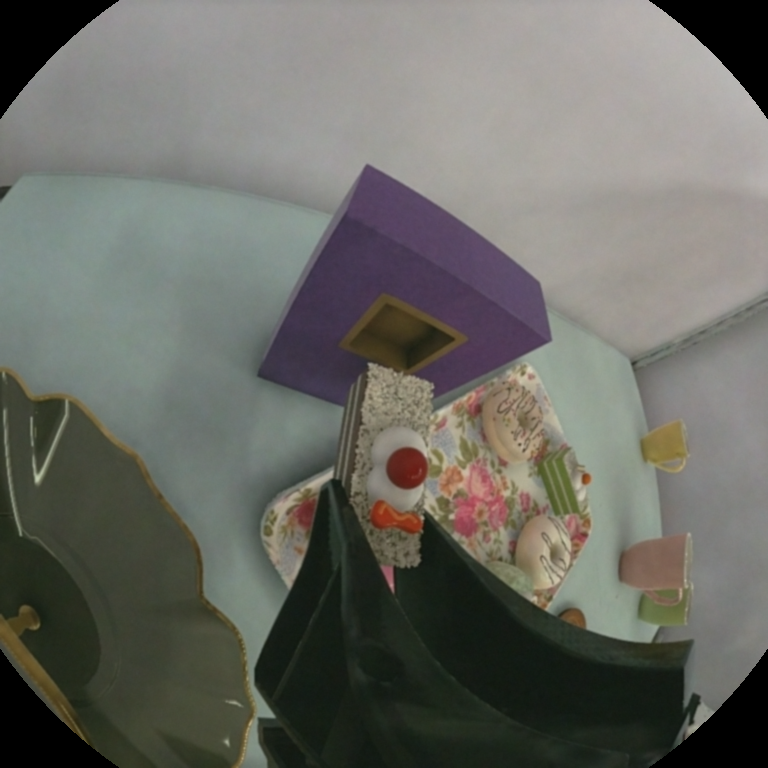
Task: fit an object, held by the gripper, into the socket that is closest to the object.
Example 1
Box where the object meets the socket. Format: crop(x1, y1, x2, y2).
crop(270, 190, 690, 610)
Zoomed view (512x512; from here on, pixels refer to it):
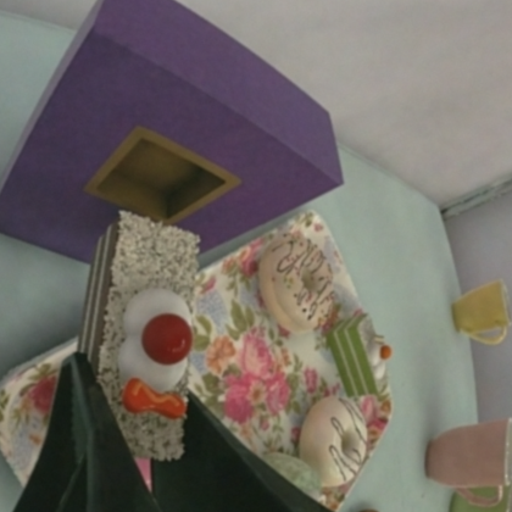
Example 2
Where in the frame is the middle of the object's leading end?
(143, 238)
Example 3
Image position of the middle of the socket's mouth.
(157, 184)
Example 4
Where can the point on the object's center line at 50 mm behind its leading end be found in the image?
(127, 383)
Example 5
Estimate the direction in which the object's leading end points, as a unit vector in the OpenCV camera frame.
[0.10, -0.88, 0.46]
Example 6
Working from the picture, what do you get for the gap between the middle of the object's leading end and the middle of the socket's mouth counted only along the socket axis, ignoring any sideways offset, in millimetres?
14 mm
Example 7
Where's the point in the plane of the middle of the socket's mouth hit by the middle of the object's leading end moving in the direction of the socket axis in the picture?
(147, 204)
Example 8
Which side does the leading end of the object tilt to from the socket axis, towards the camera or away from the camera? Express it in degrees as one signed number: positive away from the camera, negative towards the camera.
0.6
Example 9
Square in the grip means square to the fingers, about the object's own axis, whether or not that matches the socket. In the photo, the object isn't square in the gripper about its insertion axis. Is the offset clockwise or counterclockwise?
Counterclockwise
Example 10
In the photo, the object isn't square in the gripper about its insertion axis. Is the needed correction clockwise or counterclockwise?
Clockwise
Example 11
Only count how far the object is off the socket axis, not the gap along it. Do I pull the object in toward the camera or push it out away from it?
Pull it in toward the camera, 14 mm.
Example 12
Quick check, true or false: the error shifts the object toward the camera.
False
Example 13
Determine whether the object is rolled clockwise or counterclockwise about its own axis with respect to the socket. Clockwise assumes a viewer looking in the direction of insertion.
counterclockwise
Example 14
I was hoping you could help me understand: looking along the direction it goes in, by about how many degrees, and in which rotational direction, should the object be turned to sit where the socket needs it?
7.3° clockwise
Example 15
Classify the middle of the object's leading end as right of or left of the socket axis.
left
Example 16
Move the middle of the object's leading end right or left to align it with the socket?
right
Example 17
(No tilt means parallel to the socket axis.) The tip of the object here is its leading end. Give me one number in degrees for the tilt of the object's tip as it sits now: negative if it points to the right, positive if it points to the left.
+1.7°
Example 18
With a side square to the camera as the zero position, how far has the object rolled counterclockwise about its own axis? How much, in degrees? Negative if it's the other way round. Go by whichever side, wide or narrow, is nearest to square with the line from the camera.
-21.3
